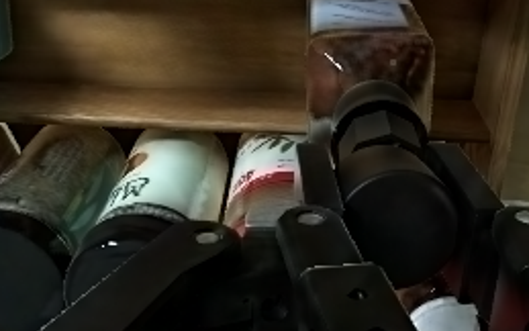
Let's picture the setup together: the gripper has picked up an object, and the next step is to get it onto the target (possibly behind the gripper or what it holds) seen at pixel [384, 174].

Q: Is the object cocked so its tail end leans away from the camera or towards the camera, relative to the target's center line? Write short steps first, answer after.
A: Leading end at (378, 199)
20 mm back along its center line: (397, 233)
If it were straight, that would be at (387, 244)
The difference has a component of 9.1 px towards the camera
At about 4.14 px/mm, that's 9.1 / 4.14 = 2.2 mm
Its tail end leans asin(2.2 / 20) = 6° that way, so its leading end points away from the camera
Final answer: Towards
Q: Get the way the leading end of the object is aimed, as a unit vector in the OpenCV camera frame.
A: [-0.03, -0.36, 0.93]
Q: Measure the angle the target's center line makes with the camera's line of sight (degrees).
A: 27
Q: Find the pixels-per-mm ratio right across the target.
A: 4.1
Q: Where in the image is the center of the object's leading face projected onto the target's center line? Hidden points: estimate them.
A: (388, 197)
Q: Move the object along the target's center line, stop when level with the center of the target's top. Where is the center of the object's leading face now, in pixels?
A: (374, 175)
